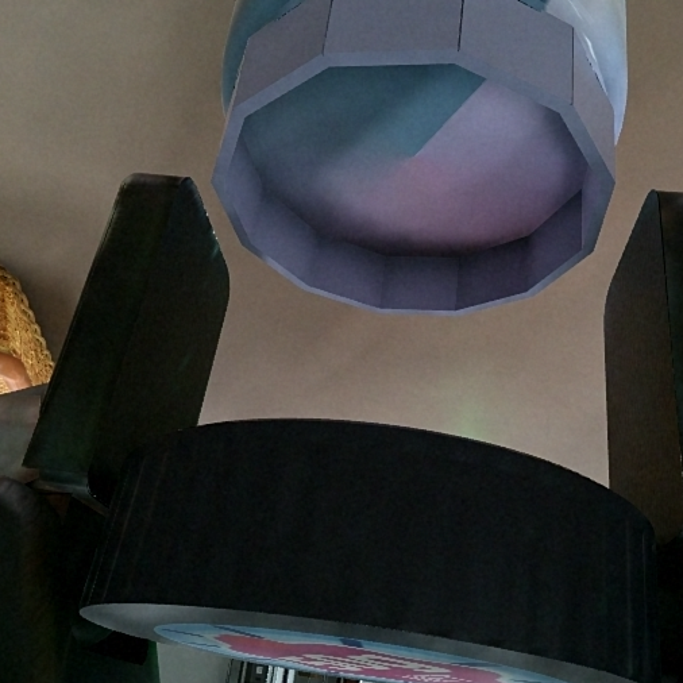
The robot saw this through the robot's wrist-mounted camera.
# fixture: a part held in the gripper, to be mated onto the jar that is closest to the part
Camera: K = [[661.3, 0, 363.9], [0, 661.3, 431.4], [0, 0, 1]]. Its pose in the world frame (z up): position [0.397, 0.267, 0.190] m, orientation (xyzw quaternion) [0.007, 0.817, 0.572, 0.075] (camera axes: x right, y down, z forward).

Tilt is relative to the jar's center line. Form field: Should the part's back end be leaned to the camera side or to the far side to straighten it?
The back end should be leaned 4° to the far side.

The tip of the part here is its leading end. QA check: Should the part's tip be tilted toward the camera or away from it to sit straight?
The tip should be tilted 4° toward the camera.

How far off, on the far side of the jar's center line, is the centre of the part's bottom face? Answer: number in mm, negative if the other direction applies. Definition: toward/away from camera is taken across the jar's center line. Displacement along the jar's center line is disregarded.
2.8

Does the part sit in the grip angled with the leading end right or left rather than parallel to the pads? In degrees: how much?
1° right

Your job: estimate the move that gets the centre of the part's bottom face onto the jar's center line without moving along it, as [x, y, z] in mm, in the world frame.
[0.4, -2.8, 0.0]

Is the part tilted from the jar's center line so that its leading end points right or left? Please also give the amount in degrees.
1° right

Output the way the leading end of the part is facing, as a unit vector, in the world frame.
[-0.02, 0.08, -1.00]

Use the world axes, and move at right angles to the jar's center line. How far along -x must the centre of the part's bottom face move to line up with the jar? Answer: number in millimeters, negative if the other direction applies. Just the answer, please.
-0.4

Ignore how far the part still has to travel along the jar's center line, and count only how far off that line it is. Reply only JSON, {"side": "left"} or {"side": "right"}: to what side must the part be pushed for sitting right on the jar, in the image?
{"side": "left"}

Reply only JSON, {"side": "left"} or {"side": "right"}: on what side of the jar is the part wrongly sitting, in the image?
{"side": "right"}

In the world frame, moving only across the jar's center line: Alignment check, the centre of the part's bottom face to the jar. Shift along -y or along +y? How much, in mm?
2.8 mm -y

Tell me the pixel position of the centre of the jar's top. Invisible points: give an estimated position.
(408, 217)

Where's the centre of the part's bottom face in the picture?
(380, 527)

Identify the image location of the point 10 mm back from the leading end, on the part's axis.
(367, 626)

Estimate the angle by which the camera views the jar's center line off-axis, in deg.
52

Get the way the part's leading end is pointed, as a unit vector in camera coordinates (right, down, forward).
[0.14, -0.90, 0.40]

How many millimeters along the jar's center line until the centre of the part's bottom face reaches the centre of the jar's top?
36.3 mm

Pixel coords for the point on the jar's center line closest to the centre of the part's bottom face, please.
(374, 520)

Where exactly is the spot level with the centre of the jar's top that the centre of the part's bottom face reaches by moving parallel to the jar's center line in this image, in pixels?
(412, 232)
